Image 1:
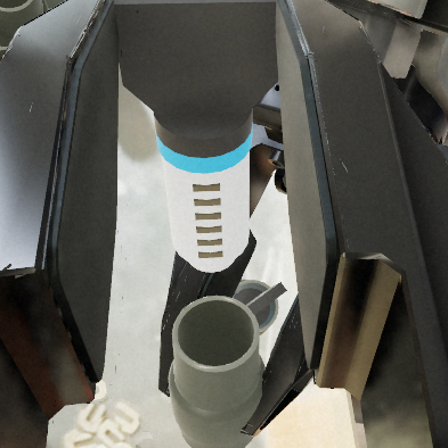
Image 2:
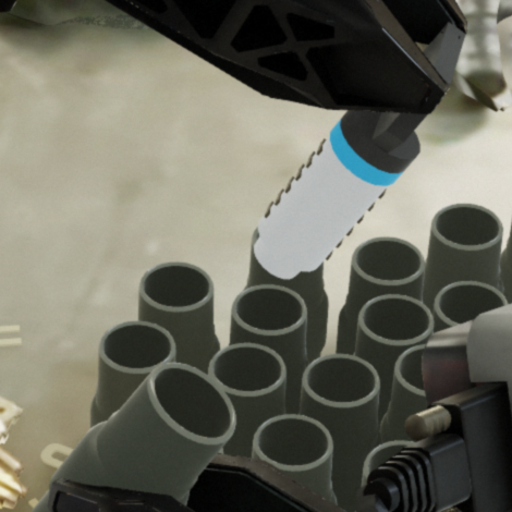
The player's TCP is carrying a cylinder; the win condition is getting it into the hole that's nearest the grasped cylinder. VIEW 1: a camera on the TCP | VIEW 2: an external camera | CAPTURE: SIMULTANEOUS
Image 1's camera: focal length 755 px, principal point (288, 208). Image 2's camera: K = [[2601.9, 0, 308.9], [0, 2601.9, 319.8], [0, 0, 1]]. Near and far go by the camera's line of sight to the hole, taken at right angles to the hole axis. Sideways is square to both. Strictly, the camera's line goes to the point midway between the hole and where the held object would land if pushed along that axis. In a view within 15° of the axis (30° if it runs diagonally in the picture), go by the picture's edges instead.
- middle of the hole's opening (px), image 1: (215, 330)
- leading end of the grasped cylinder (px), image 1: (211, 251)
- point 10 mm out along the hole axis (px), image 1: (214, 308)
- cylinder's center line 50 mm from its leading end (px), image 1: (199, 42)
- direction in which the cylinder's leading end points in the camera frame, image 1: [-0.04, 0.65, 0.76]
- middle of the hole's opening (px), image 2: (194, 400)
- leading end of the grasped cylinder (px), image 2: (275, 259)
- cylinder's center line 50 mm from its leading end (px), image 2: (423, 84)
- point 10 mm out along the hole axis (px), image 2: (219, 370)
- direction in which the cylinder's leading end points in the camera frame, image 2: [-0.55, 0.63, 0.54]
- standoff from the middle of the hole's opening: 39 mm
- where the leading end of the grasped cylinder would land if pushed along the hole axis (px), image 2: (170, 385)
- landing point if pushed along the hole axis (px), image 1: (216, 351)
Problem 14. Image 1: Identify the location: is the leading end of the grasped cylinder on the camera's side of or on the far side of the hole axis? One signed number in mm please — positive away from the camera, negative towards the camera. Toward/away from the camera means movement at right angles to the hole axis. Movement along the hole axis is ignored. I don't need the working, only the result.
-6
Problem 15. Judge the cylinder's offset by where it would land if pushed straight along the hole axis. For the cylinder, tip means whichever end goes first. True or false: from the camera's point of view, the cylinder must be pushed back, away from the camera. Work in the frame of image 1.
True
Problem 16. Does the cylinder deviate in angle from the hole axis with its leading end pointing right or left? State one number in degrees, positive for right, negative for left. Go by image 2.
-1
